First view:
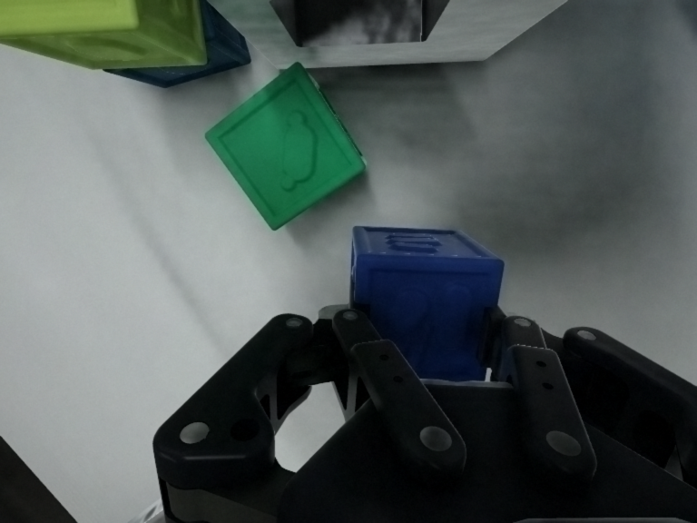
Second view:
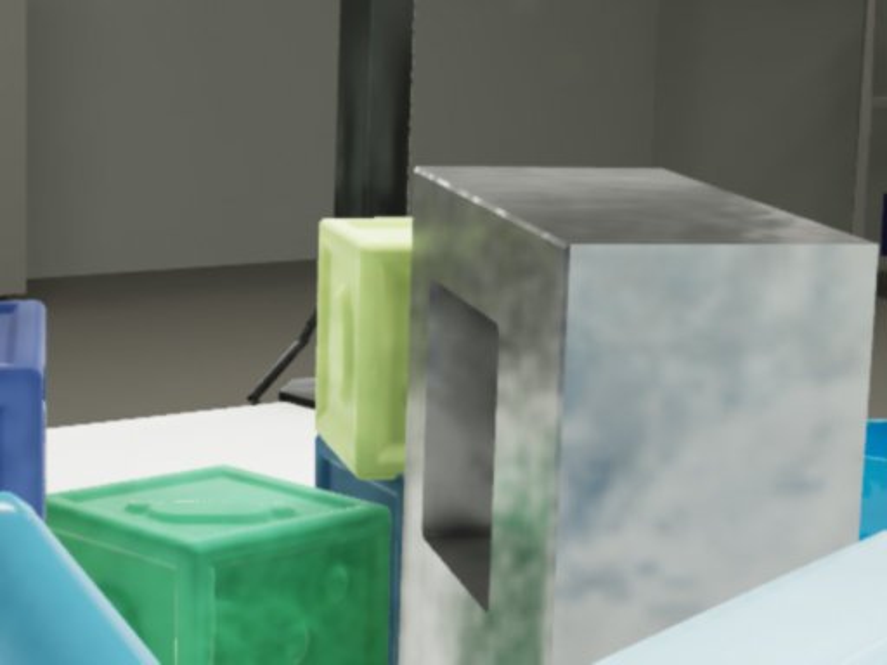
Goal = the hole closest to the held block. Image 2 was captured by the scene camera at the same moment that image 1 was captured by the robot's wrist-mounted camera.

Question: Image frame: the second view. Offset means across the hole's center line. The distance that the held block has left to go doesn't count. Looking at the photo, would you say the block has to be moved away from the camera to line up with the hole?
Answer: Yes
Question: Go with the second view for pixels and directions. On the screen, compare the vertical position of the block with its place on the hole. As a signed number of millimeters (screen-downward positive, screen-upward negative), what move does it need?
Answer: -5.8 mm
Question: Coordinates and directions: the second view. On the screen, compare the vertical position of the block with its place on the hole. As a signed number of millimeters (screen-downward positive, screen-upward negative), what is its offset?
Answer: +5.8 mm
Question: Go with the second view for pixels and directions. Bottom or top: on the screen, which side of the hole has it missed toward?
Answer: bottom
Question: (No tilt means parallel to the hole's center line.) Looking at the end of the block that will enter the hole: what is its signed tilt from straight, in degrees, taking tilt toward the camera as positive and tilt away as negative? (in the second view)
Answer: 5°
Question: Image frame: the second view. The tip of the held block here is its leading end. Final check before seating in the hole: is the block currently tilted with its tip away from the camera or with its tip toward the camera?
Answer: It is tilted with its tip 5° toward the camera.
